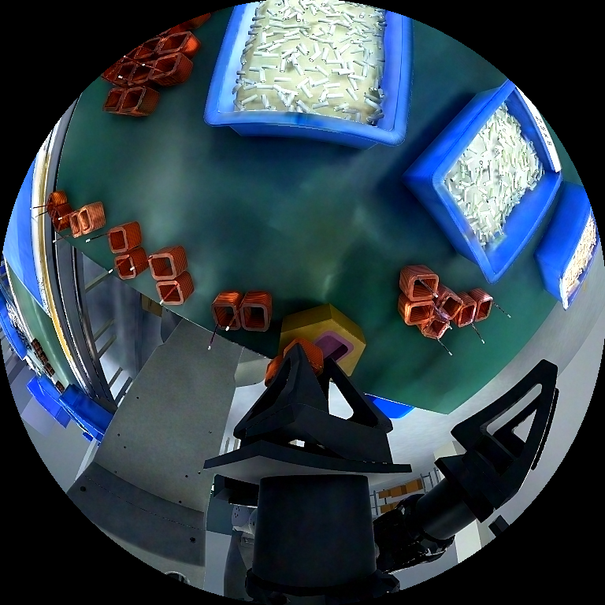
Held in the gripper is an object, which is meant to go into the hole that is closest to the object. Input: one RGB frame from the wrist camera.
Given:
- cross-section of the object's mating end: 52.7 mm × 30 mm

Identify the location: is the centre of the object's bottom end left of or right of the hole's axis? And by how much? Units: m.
left, 0.0244 m

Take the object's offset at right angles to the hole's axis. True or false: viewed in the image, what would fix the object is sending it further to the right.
True

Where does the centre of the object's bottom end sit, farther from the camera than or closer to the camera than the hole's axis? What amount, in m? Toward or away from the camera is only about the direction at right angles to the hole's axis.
closer, 0.0053 m

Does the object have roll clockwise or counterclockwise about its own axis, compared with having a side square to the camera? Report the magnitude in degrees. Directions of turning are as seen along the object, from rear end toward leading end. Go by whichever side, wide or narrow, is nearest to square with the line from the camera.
clockwise, 35.7°
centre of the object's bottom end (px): [293, 359]
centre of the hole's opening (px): [319, 357]
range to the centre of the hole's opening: 20.5 cm
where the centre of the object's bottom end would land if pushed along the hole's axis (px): [294, 353]
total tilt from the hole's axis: 0.7°
